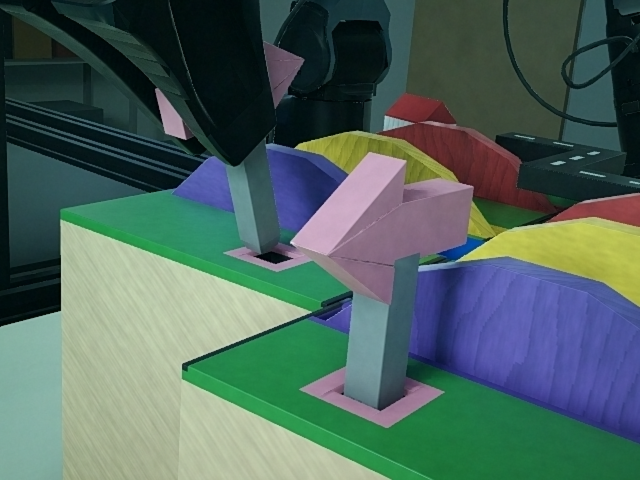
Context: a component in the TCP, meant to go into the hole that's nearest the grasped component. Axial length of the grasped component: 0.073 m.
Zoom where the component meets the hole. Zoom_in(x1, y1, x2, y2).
zoom_in(190, 140, 340, 290)
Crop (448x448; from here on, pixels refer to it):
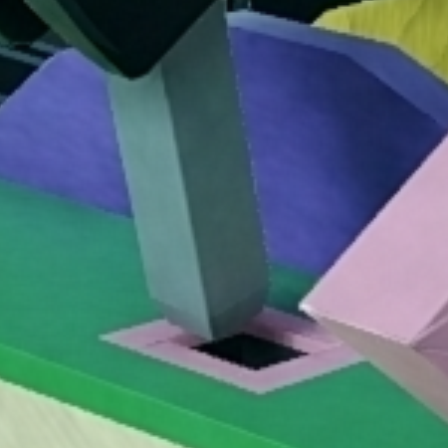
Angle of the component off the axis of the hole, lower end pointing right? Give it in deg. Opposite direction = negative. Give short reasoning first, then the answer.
Lower end at (216, 318)
30 mm back along its center line: (171, 79)
If it were straight, that would be at (232, 56)
The difference has a component of 58.8 px left
At about 9.32 px/mm, that's 58.8 / 9.32 = 6.3 mm
Its top leans asin(6.3 / 30) = 12° that way, so its lower end points right
=> 12
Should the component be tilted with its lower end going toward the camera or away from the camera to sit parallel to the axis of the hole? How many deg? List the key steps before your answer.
If it were straight, the component would be seen about 73° from end-on
It's seen about 60° from end-on
Its top leans 73 - 60 = 13° toward the camera, so its lower end points away from the camera
=> Toward, 13°
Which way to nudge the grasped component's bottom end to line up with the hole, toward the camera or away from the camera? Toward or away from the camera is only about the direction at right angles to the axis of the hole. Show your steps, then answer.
Lower end at (216, 318), hole at (249, 343)
Gap along the axis ≈ 1.7 mm
Pushed straight in, it lands at (215, 333)
Its miss has a component of 7.7 px away from the camera
Scale that way ≈ 2.74 px/mm
Offset = 7.7 / 2.74 = 2.8 mm
=> Toward
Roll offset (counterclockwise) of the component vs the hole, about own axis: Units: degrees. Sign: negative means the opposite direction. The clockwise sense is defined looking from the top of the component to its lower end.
-5
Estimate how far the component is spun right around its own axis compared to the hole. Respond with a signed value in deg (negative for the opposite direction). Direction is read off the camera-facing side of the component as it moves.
-5
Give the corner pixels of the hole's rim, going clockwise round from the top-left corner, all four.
(170, 340), (244, 319), (328, 346), (254, 368)
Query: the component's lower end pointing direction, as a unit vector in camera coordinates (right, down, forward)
[0.13, 0.85, 0.51]
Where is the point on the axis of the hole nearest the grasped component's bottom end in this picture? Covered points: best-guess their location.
(250, 328)
